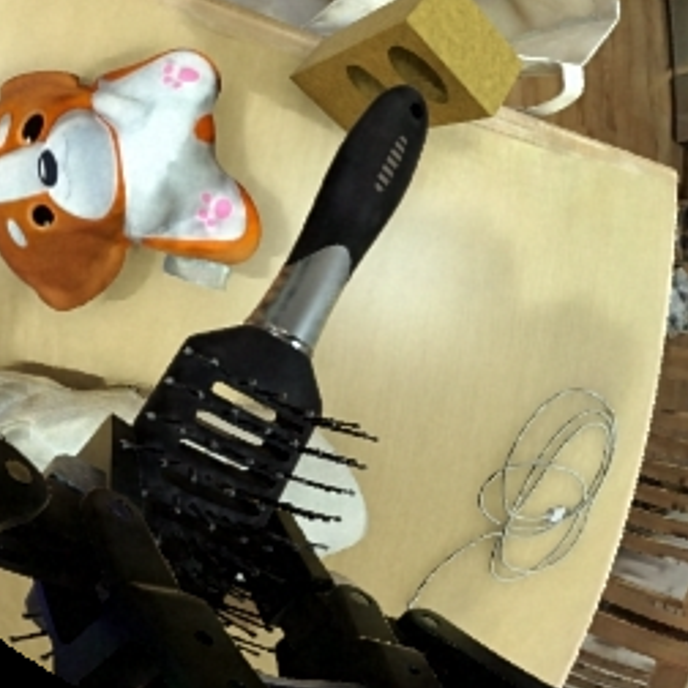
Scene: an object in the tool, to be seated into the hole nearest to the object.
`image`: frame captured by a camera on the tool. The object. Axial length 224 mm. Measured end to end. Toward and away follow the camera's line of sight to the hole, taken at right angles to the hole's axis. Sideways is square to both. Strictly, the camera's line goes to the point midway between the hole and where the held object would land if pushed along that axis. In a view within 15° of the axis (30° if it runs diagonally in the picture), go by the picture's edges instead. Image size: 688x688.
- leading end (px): (416, 91)
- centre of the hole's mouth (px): (418, 75)
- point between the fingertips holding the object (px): (184, 486)
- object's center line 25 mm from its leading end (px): (392, 135)
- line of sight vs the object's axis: 48°
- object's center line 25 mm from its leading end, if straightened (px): (382, 138)
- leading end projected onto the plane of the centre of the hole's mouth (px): (426, 77)
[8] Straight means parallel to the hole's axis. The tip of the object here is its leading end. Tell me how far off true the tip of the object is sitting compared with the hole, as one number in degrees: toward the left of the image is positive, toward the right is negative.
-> 6°
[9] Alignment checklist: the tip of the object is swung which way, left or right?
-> left
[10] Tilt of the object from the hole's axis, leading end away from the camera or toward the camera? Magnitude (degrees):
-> 13° away
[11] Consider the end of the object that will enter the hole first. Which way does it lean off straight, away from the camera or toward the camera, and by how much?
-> Away from the camera, 13°
